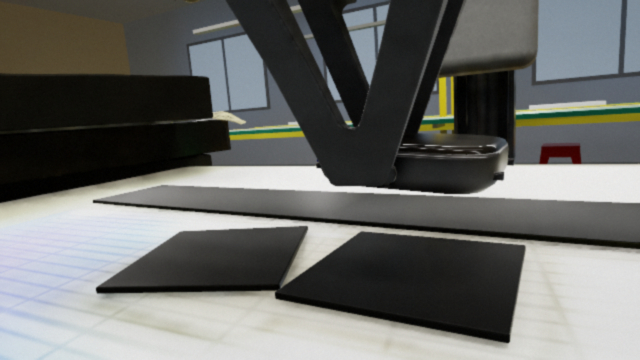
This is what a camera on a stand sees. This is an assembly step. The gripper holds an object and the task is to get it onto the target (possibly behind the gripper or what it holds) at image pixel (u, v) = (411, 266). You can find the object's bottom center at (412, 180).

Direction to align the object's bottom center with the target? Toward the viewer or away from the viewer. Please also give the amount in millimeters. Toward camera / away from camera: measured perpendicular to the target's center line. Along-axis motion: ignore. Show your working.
Bottom at (412, 180), target at (411, 266)
Gap along the axis ≈ 21.1 mm
Pushed straight on, it lands at (415, 248)
Its miss has a component of 17.8 px away from the viewer
Scale that way ≈ 1.27 px/mm
Offset = 17.8 / 1.27 = 14.0 mm
=> 14.0 mm toward

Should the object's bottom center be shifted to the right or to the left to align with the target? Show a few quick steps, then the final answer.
Bottom at (412, 180), target at (411, 266)
Gap along the axis ≈ 21.1 mm
Pushed straight on, it lands at (415, 248)
Its miss has a component of 4.8 px to the right
Scale that way ≈ 3.56 px/mm
Offset = 4.8 / 3.56 = 1.3 mm
=> Left

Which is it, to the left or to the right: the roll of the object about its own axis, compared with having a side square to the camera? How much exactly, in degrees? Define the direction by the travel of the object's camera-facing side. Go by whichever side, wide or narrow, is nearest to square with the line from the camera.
18 degrees left

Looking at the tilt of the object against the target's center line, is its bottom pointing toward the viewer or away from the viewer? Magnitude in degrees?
1 degree away

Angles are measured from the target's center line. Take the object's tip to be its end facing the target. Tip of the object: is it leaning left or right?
Left.

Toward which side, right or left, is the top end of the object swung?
right
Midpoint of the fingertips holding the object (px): (376, 171)
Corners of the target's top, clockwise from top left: (273, 291), (361, 229), (526, 244), (511, 340)
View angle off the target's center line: 68 degrees
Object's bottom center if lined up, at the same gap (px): (408, 190)
